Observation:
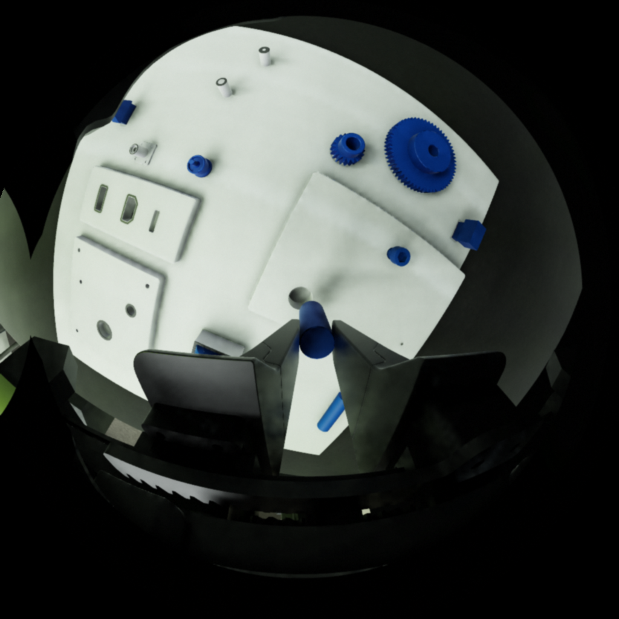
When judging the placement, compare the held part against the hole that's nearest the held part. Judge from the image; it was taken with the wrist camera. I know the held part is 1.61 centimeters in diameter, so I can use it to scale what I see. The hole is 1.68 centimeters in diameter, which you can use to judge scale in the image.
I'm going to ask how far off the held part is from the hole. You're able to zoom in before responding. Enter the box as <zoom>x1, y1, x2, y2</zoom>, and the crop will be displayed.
<zoom>250, 250, 360, 360</zoom>
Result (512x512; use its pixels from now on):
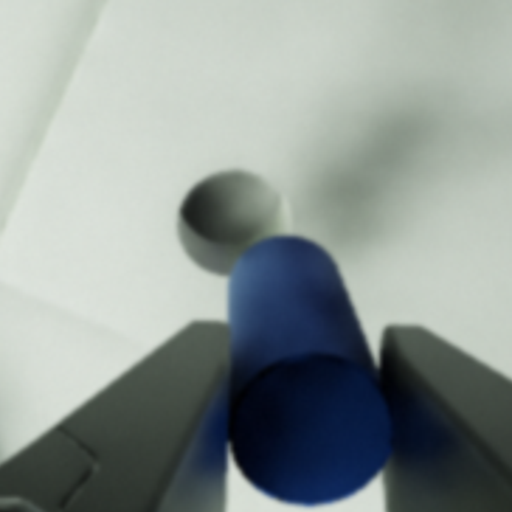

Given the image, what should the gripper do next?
Swing the held part's rear end 8 deg to the far side, pivoting on its leading end. Shift the held part 5 mm left and 6 mm to the near side. Then push it straight in.
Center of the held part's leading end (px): (284, 290)
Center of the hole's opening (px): (234, 224)
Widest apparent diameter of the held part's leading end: 116 px
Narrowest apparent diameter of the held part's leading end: 110 px
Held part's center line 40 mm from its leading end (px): (305, 398)
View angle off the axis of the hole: 20 deg
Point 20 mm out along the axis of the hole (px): (243, 276)
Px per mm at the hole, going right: 6.7
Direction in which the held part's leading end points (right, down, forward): [-0.05, -0.27, 0.96]
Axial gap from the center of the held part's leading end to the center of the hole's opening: 14 mm
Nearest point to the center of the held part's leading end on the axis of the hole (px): (240, 258)
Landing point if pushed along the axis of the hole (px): (275, 254)
